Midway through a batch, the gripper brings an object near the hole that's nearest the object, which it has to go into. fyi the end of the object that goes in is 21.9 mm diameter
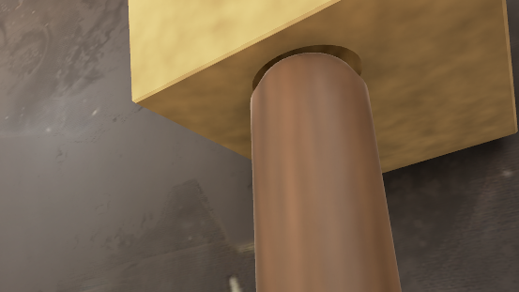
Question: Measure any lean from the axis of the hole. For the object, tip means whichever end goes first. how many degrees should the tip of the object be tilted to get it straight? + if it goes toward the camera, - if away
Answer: +7°
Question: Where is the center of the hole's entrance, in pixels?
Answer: (307, 79)
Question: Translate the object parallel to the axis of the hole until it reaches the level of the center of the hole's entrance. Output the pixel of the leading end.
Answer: (303, 66)
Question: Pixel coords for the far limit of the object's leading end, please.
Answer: (311, 108)
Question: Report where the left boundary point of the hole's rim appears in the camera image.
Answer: (253, 92)
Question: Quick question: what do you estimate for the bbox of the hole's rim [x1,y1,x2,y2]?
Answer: [252, 44, 362, 107]
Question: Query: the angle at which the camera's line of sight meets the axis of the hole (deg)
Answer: 59 deg
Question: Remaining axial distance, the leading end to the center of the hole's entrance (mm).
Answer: 3 mm
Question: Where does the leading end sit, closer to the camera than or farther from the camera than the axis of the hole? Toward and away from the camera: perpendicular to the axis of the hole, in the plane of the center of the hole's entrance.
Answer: closer
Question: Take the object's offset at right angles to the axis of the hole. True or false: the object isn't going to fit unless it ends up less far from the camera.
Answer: False
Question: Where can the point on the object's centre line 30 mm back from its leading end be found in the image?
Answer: (320, 228)
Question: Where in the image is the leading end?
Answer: (306, 81)
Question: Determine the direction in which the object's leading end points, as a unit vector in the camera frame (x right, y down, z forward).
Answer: [-0.02, -0.89, 0.46]
